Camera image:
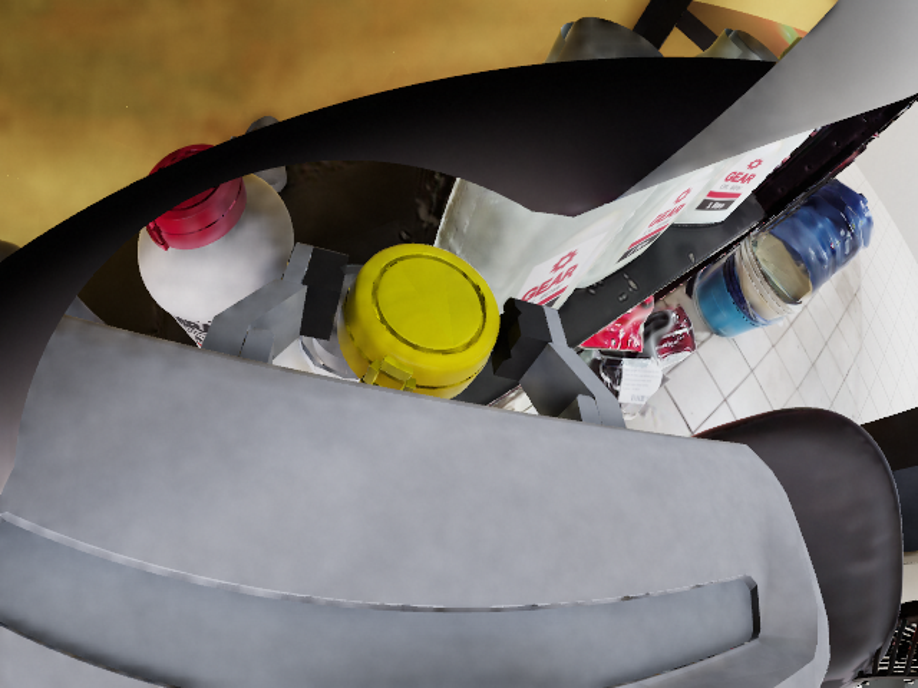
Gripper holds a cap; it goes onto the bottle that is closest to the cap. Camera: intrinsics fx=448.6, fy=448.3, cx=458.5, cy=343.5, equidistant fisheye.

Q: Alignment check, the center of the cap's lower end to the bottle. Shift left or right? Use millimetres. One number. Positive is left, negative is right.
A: +17.5
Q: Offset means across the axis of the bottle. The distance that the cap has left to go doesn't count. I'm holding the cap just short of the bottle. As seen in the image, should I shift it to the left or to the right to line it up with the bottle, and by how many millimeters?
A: To the left, 17.5 mm
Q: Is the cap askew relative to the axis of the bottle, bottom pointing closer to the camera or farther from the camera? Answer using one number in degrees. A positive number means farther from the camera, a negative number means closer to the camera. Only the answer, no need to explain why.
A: -10.6
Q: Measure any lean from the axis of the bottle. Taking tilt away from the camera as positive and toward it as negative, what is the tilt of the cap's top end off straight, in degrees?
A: +10.6°
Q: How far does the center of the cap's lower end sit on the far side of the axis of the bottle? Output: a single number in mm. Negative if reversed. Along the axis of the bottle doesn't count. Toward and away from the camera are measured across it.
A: -10.4
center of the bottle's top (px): [356, 315]
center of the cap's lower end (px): [410, 337]
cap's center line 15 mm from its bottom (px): [426, 310]
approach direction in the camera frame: [-0.22, 0.34, 0.92]
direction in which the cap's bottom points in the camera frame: [-0.36, 0.48, 0.80]
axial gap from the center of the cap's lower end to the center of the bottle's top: 14.3 mm
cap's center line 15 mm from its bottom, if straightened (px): [417, 317]
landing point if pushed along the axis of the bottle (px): [405, 353]
